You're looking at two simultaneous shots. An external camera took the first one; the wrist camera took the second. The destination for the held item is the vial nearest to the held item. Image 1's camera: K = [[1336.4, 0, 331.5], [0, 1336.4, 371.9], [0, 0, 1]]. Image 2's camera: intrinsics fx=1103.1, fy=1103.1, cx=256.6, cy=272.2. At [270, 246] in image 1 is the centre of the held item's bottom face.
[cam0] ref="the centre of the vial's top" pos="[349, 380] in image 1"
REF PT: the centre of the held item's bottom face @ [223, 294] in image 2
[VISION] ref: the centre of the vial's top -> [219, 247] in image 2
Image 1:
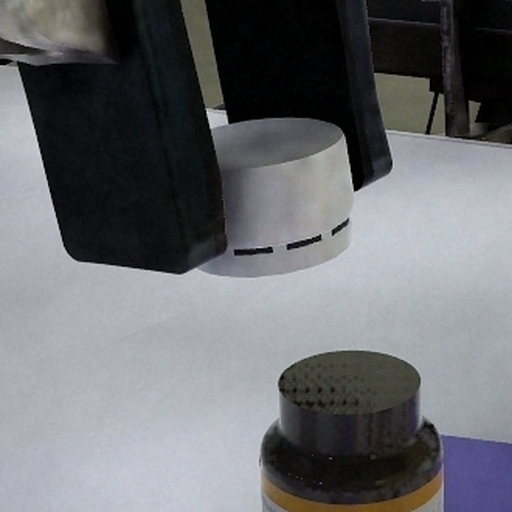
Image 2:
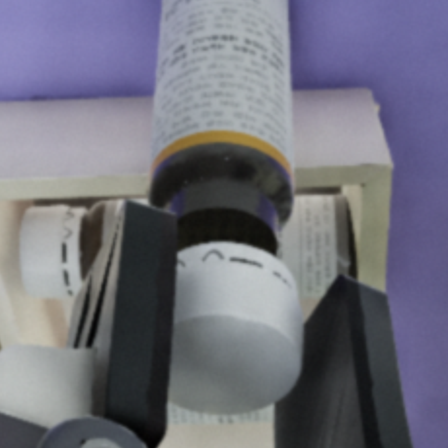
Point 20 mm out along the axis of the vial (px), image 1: [344, 232]
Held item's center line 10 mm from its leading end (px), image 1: [259, 169]
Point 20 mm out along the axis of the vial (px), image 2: [217, 350]
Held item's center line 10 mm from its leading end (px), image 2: [222, 348]
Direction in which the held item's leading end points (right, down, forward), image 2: [0.00, -0.72, 0.70]
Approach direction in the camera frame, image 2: [-0.01, -0.76, 0.64]
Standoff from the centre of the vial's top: 17.3 mm
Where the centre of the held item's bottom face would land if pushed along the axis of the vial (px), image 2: [225, 204]
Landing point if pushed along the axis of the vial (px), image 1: [278, 372]

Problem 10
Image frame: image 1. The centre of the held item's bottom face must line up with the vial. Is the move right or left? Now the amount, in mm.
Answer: Right, 9.1 mm

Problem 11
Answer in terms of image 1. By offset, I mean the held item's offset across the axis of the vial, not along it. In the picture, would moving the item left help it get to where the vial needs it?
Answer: No

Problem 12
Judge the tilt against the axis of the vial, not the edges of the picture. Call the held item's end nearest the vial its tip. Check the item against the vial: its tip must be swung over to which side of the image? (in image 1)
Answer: Left

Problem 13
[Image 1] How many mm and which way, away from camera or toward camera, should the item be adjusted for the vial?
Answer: 3.5 mm toward the camera.

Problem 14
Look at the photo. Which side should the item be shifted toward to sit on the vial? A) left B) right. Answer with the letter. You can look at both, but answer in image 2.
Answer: A

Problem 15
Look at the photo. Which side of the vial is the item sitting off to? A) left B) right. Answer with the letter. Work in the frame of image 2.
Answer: B

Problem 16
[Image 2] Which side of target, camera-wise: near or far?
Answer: Near.

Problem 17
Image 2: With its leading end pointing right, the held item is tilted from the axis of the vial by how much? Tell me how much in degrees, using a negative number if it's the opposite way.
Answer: 0
